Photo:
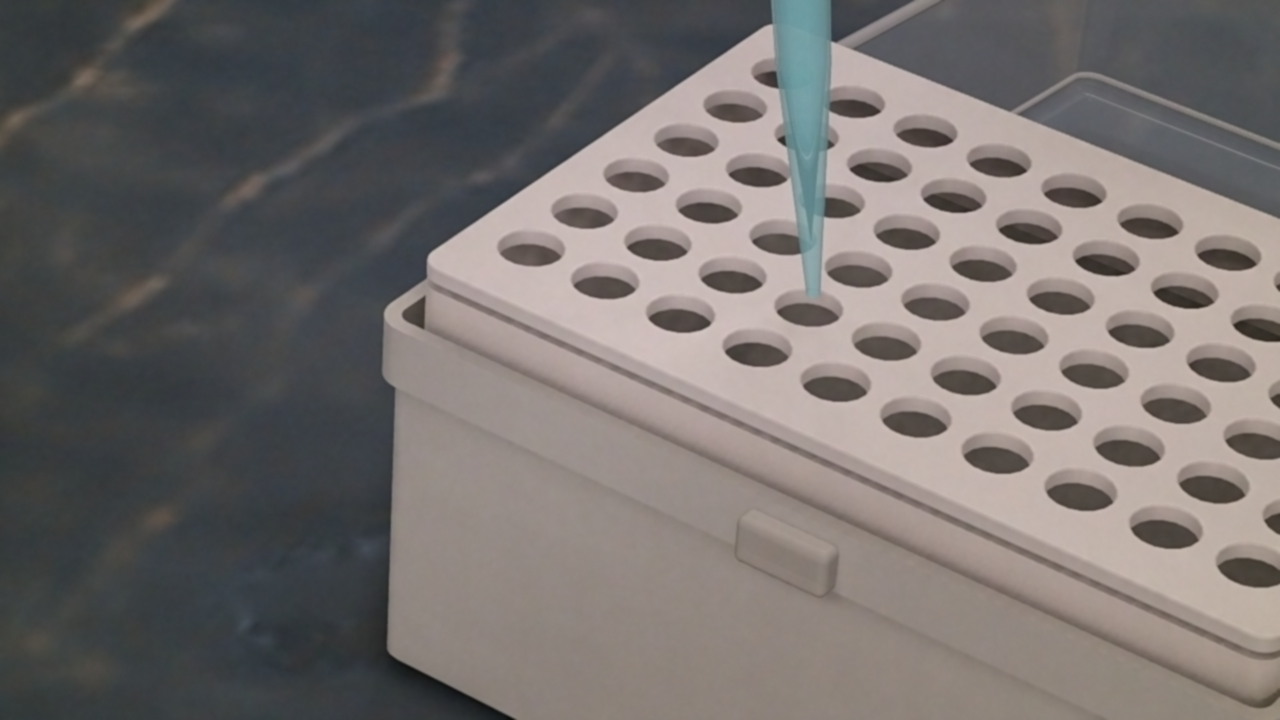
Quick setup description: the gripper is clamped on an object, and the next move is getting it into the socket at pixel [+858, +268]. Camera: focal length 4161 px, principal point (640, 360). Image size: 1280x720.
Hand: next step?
Tilt the object's top 7.0 degrees right and 2.5 degrees to the far side, pivoting on its lower end. Move the object 5 mm right and 7 mm to the far side. Then slide it straight in.
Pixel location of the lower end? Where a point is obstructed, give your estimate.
(813, 293)
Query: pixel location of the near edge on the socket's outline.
(856, 286)
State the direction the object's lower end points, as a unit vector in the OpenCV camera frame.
[0.06, 0.81, 0.59]
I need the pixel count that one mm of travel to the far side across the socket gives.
4.7
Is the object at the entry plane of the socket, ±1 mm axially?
yes
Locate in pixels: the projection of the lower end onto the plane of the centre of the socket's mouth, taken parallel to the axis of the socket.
(813, 295)
